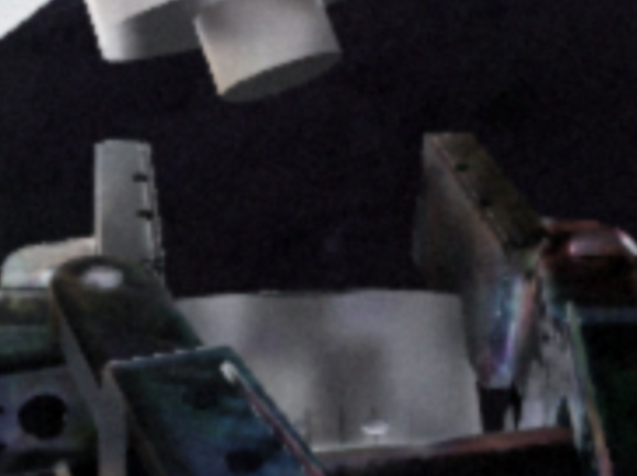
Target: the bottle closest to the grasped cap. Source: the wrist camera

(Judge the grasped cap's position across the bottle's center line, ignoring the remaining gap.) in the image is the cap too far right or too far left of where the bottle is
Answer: too far left
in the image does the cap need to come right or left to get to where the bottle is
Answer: right
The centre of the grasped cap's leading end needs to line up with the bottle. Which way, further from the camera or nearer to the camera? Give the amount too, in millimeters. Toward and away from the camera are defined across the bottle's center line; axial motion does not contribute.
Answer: Can't tell exactly from this view: somewhere between 8.0 mm nearer and 3.0 mm further. A closer look or another angle would help.
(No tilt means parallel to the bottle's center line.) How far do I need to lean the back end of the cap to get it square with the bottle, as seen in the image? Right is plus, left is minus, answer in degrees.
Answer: 14°
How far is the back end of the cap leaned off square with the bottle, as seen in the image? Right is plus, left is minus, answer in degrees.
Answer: -14°
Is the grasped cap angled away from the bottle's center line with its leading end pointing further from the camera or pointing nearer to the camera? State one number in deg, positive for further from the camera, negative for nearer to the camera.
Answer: 16
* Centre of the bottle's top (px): [282, 78]
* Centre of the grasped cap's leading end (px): [299, 319]
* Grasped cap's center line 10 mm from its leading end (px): [302, 389]
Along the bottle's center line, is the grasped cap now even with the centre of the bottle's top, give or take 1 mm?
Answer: No
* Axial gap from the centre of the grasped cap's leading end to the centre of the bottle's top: 32.6 mm
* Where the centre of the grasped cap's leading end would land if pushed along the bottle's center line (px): [224, 103]
